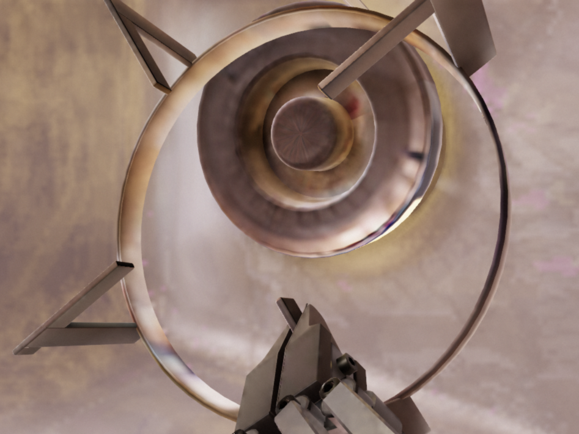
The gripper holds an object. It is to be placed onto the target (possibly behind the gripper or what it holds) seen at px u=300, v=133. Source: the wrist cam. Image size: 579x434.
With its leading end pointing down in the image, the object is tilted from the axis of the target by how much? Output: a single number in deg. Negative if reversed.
17

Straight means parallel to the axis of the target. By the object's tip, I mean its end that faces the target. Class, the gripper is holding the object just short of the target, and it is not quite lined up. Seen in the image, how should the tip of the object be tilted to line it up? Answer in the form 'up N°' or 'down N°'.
up 17°

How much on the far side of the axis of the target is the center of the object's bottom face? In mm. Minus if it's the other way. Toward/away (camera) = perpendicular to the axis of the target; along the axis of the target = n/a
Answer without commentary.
-19

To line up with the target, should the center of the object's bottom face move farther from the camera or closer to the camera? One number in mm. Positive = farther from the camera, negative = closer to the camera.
19

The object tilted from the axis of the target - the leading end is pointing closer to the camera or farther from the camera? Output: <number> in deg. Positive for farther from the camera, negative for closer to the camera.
-1

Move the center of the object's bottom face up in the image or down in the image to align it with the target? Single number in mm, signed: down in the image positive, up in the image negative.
-40

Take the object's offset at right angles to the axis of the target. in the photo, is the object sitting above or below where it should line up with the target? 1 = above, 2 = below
2

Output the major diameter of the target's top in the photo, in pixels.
202

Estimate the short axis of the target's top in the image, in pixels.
183

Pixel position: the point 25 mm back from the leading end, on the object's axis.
[268, 204]

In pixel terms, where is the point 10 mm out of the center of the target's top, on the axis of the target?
[293, 133]

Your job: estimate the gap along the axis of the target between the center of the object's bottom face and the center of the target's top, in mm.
62

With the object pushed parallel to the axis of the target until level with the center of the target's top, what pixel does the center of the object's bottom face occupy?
[339, 202]

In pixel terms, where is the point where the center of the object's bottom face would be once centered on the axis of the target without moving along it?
[248, 131]
